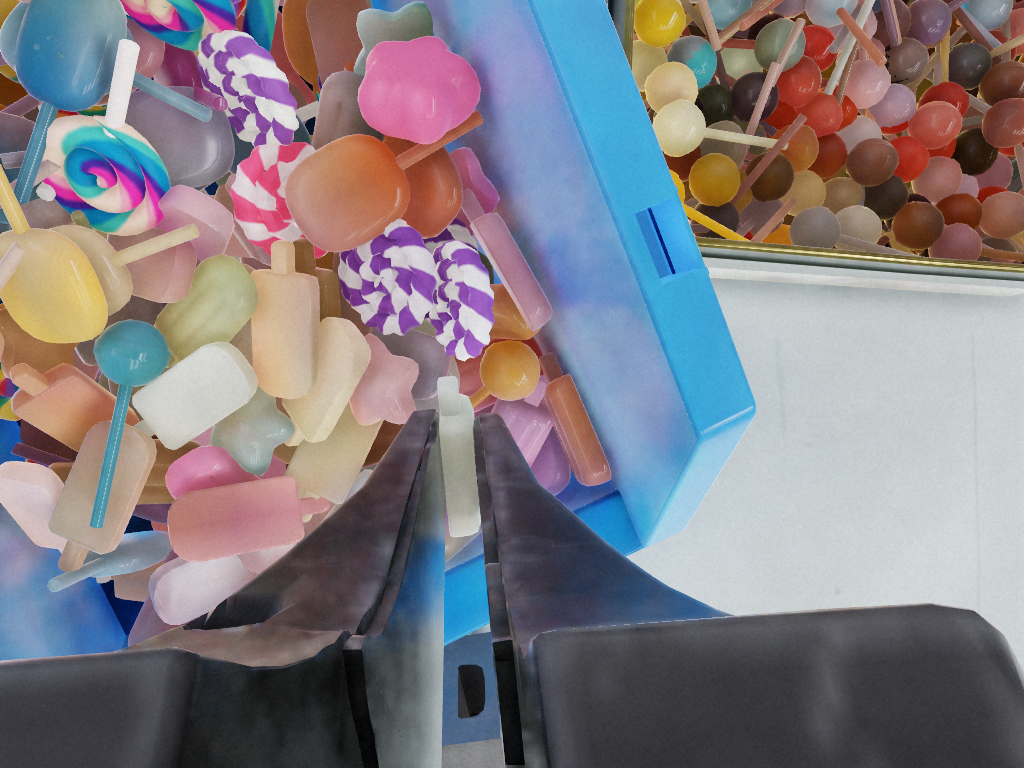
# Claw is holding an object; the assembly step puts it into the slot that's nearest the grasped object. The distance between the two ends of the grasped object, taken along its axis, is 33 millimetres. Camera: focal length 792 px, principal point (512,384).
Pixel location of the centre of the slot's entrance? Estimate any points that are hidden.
(471,689)

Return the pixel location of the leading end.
(465,522)

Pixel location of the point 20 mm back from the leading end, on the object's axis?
(457,438)

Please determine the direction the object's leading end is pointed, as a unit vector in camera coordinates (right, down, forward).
[0.04, 0.86, 0.51]

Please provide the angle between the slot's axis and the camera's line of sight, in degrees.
37.7°

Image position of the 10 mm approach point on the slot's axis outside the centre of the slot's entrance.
(465,663)

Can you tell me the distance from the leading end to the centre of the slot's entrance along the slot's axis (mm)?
60 mm

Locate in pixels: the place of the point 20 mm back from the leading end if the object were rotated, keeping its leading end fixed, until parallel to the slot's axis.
(449,440)

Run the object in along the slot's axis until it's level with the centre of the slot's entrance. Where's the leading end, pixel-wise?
(503,712)

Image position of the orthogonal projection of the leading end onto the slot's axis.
(428,502)

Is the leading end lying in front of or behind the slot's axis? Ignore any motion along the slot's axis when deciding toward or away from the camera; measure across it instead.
in front

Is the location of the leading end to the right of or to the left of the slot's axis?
right

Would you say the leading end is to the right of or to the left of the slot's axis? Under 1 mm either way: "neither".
right

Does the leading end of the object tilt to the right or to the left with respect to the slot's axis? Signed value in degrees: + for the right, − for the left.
-4.8

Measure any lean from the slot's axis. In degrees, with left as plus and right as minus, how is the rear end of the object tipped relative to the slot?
-4.8°

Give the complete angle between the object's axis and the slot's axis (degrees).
4.8°
